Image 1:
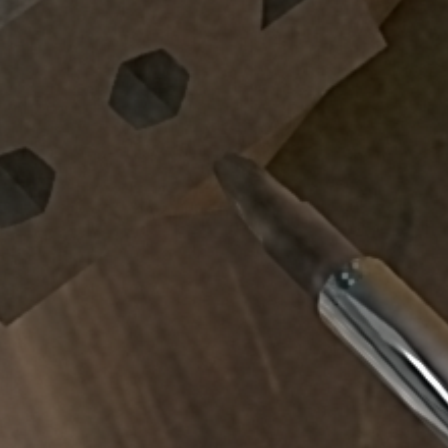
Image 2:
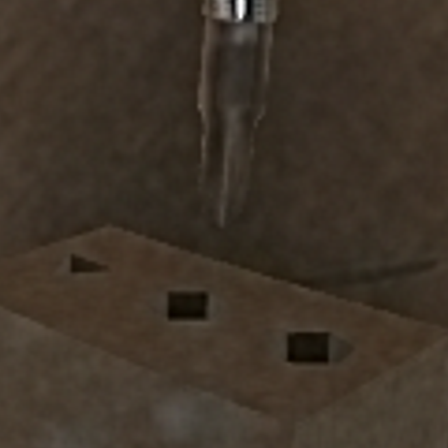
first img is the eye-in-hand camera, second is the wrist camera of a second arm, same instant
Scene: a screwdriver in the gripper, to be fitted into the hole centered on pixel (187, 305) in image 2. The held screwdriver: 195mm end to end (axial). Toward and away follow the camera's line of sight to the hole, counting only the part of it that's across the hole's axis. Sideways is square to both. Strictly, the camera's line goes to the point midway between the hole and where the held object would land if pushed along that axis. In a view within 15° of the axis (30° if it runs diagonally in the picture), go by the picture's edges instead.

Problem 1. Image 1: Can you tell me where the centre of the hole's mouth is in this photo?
(149, 89)
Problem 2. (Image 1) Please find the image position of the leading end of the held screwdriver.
(222, 163)
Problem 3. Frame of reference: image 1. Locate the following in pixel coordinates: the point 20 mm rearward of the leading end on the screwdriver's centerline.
(328, 267)
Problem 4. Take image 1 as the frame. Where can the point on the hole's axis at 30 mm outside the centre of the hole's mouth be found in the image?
(290, 224)
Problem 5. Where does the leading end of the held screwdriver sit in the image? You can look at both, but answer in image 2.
(220, 224)
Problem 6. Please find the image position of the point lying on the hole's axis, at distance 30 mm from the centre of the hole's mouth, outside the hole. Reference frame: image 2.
(193, 53)
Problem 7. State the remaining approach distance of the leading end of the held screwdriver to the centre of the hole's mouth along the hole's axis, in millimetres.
8 mm
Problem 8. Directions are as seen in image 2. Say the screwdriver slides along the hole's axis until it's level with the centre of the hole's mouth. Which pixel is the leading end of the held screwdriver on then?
(219, 287)
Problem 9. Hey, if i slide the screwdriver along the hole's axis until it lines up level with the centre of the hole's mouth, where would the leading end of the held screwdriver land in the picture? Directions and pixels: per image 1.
(186, 129)
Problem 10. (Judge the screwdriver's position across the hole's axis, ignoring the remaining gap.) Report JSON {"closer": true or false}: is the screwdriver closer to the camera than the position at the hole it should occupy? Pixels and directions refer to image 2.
{"closer": false}
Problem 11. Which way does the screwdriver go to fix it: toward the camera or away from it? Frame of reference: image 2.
Toward the camera, 6 mm.
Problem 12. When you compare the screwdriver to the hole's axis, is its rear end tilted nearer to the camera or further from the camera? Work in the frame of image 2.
further
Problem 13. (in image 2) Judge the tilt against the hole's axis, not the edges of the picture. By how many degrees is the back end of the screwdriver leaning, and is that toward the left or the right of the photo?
4°, toward the right.
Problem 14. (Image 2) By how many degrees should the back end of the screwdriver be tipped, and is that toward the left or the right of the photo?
4°, toward the left.
